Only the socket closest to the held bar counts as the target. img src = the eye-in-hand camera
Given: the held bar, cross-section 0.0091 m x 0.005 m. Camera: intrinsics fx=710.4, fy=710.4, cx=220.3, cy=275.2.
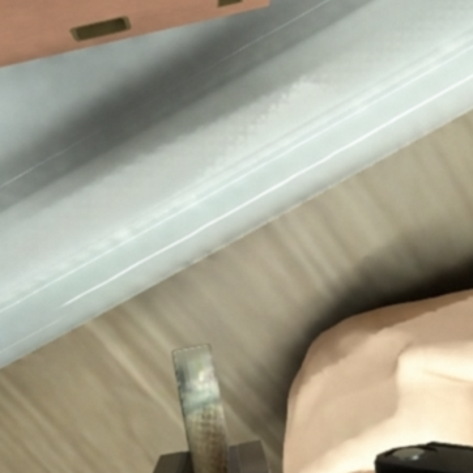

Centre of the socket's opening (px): (101, 29)
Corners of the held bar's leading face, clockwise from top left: (170, 350), (210, 342), (210, 344), (172, 351)
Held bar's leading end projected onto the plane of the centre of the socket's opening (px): (117, 29)
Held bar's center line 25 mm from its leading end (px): (211, 457)
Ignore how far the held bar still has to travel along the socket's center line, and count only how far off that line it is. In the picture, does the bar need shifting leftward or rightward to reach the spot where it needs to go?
It needs shifting leftward.
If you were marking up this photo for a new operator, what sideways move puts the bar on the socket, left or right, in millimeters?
Left, 3.6 mm
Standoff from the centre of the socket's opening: 7.59 cm
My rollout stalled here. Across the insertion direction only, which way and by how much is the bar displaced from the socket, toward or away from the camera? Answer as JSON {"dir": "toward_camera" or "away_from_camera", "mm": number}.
{"dir": "away_from_camera", "mm": 1.8}
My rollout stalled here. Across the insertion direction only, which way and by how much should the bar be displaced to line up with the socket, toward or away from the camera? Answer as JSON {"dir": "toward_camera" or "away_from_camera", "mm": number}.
{"dir": "toward_camera", "mm": 1.8}
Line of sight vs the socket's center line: 68°
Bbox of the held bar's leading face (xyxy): [170, 342, 210, 351]
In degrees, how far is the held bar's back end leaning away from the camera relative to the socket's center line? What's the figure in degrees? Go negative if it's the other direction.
-8
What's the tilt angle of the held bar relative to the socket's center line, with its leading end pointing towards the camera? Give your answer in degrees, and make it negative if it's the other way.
-8
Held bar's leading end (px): (191, 347)
